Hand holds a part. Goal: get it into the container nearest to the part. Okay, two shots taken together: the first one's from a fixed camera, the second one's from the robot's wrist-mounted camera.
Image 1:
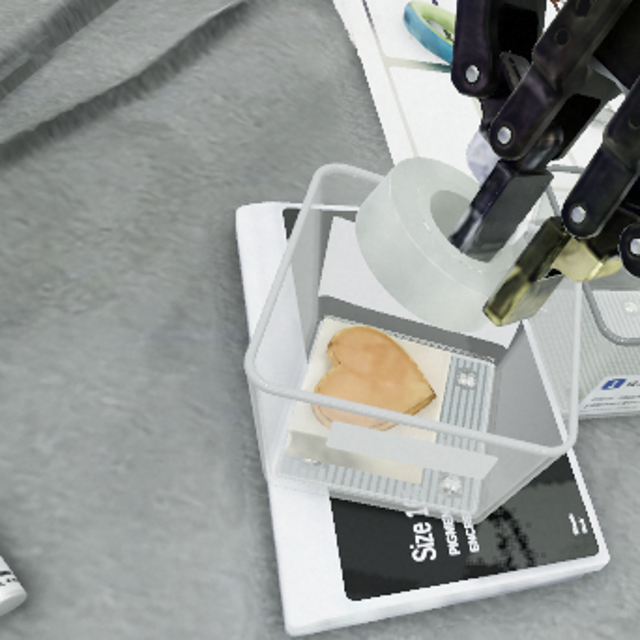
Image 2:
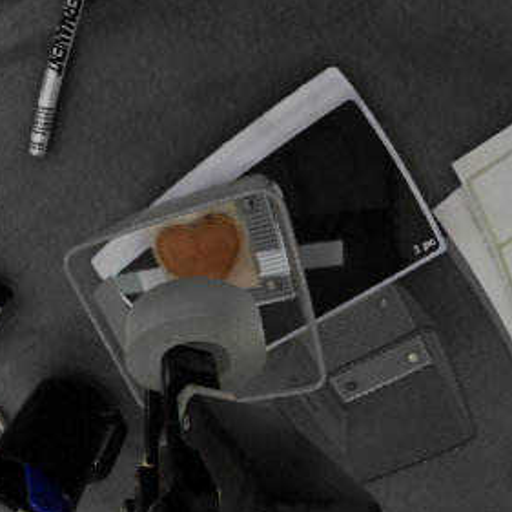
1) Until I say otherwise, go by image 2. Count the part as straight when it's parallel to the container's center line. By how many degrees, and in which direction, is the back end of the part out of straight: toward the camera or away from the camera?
14°, away from the camera
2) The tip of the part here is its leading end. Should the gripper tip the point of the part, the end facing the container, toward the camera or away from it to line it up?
Away from it
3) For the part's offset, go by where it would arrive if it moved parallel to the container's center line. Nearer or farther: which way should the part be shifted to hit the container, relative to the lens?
Farther
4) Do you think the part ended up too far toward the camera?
Yes
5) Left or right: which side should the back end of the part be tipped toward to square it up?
Left
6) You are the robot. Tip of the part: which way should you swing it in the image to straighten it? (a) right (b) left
a
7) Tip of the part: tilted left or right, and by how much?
Left by 17°
